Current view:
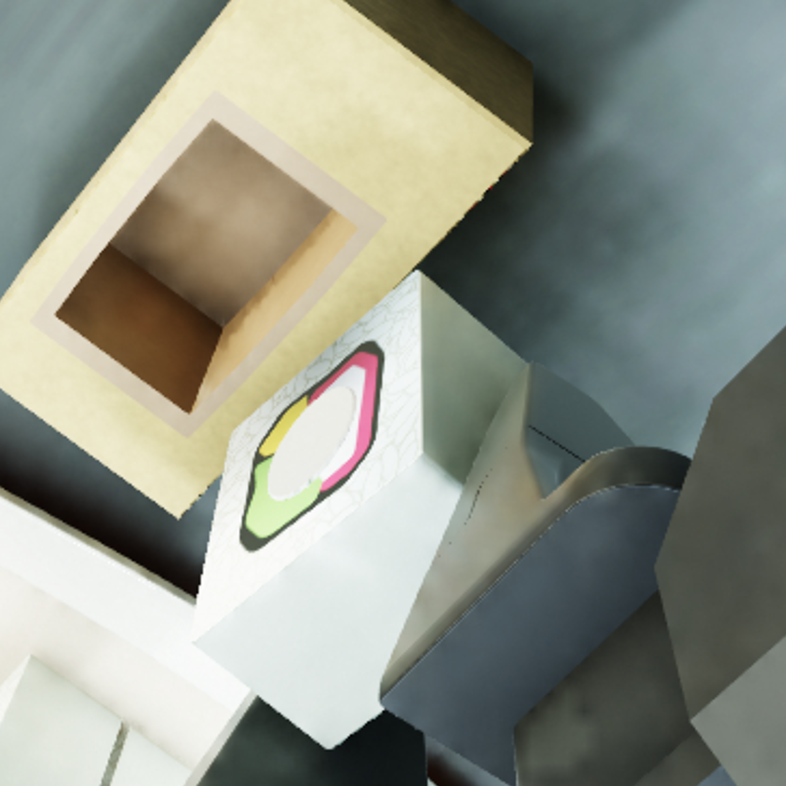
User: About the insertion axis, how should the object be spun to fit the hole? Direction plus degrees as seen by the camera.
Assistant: CCW 6°

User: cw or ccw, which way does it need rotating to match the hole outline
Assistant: ccw

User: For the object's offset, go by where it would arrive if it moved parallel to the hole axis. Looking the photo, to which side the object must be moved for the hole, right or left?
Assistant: Left

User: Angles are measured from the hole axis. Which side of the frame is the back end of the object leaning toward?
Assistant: Right

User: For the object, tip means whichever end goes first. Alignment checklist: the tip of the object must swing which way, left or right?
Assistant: right

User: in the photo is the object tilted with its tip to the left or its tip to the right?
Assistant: left

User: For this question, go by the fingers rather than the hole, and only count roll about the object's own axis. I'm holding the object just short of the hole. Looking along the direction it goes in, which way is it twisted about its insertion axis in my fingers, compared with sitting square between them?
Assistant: Clockwise

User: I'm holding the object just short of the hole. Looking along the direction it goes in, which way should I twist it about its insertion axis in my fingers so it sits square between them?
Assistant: Counterclockwise

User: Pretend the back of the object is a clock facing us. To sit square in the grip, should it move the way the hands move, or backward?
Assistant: It should move backward, 8°.

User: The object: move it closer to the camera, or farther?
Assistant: Closer
